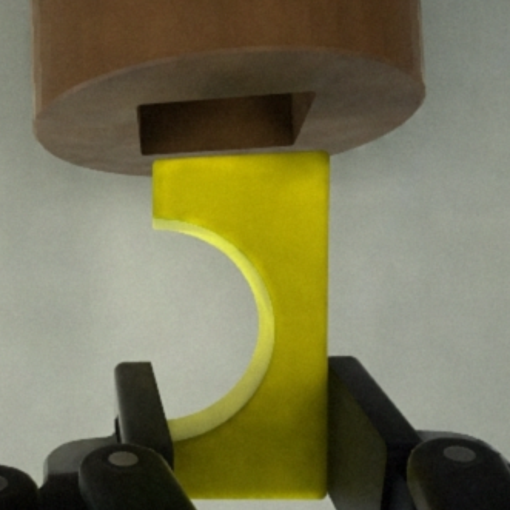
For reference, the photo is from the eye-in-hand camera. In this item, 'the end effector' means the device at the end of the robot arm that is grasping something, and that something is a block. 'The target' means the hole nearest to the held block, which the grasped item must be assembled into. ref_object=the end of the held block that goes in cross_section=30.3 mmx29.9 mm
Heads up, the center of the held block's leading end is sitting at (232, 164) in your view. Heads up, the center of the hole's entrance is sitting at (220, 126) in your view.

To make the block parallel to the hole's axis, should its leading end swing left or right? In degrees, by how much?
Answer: left, 1.8 degrees
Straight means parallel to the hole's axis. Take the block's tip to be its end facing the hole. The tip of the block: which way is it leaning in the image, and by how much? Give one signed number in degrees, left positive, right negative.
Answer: -1.8°
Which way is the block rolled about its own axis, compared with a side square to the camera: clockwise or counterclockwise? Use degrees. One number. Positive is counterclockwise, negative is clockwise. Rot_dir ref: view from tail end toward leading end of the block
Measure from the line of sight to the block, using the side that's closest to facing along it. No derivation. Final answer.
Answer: -5.0
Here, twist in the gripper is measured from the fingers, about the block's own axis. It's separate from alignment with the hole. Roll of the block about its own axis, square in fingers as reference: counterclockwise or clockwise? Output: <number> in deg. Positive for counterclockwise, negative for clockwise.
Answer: 5.8
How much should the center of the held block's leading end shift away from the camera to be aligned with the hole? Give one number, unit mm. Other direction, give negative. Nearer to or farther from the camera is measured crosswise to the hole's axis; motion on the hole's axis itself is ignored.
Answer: 13
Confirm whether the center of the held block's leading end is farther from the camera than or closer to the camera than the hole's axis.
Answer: closer
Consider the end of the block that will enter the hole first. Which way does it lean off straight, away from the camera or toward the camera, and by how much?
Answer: Toward the camera, 8.3°
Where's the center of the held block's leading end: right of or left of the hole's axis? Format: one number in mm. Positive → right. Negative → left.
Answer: 2
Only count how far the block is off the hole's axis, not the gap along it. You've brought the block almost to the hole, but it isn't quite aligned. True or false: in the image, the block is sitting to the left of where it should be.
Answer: False
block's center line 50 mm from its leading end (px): (235, 431)
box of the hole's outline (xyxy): [136, 90, 318, 156]
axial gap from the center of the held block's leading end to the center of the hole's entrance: 11 mm
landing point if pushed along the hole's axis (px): (230, 104)
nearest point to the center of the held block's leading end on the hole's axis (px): (223, 182)
